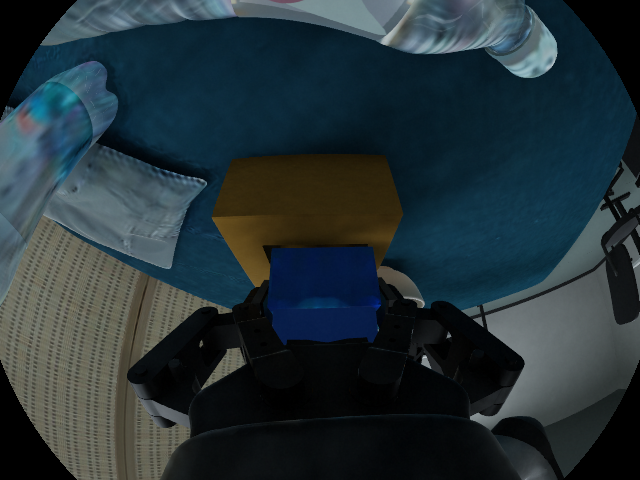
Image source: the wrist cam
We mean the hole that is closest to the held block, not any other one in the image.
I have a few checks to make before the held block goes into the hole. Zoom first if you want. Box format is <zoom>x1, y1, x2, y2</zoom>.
<zoom>250, 140, 510, 400</zoom>
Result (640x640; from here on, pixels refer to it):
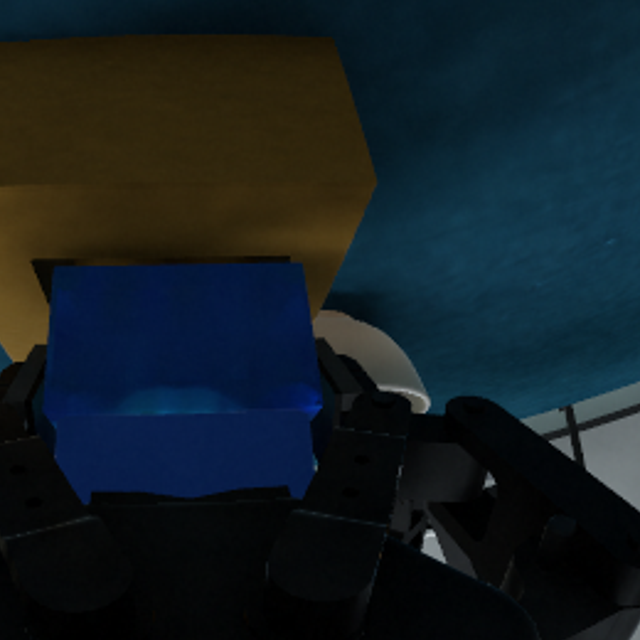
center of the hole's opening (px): (163, 316)
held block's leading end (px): (178, 320)
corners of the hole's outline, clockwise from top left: (29, 258), (292, 255), (259, 355), (71, 357)
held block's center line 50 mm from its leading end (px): (182, 491)
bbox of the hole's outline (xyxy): [29, 255, 292, 357]
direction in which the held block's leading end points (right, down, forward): [-0.02, -0.84, 0.54]
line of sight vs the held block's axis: 65°
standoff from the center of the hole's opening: 3.0 mm
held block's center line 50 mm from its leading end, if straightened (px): (180, 491)
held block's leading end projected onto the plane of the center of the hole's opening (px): (178, 310)

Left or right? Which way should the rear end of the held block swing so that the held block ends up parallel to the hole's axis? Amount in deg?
left, 1°

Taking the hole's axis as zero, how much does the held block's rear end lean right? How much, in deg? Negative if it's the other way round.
1

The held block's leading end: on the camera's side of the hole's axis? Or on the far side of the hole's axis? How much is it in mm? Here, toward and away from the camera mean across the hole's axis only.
camera's side, 3.6 mm

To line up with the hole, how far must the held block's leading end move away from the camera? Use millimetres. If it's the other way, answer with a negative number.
3.6

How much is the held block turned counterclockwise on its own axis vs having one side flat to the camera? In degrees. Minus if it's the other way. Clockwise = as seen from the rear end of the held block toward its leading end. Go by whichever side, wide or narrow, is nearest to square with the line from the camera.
-1

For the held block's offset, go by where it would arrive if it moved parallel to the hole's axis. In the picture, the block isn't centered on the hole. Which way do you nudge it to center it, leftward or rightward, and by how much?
Leftward, 4.4 mm

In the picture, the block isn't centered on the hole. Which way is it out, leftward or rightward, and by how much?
Rightward, 4.4 mm
